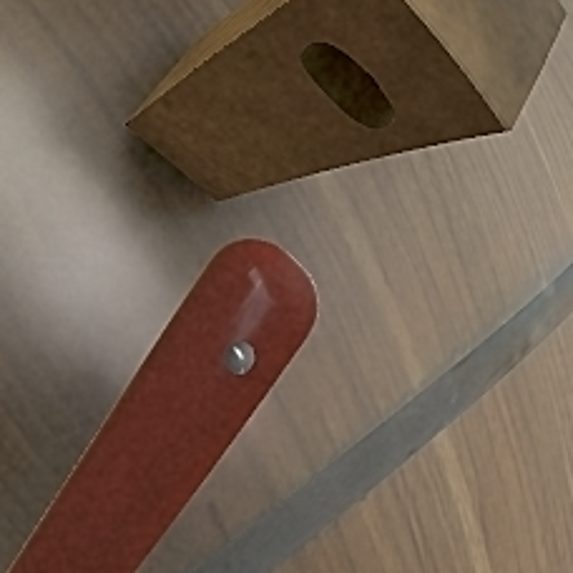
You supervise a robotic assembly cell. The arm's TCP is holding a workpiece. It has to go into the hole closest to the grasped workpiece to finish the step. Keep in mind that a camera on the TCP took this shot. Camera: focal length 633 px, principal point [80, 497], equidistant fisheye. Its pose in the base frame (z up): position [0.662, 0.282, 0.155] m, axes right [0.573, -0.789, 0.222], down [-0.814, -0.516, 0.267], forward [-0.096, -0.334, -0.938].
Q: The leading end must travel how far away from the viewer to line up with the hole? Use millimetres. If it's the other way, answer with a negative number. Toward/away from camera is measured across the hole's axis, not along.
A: +2

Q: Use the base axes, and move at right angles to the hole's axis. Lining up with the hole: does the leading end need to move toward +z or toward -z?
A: -z

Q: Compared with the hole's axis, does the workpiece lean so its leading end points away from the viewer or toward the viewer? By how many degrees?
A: 4.0 degrees toward

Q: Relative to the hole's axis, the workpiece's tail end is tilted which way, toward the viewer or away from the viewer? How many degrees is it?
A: 4.0 degrees away

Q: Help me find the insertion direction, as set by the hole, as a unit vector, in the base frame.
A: [1.00, 0.00, 0.00]

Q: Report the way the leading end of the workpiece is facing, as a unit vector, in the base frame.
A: [1.00, 0.04, 0.06]

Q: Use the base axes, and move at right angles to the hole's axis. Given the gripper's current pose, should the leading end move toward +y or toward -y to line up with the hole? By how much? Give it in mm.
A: 6 mm +y

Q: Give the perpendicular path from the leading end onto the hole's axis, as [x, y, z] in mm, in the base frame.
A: [0.0, 6.0, -4.2]
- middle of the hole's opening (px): [348, 86]
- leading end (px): [287, 257]
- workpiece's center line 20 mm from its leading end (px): [209, 373]
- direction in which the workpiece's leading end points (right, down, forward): [0.56, -0.82, -0.17]
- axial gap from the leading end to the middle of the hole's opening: 33 mm
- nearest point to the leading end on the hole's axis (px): [243, 232]
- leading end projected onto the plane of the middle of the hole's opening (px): [389, 106]
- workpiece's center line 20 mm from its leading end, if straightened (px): [209, 370]
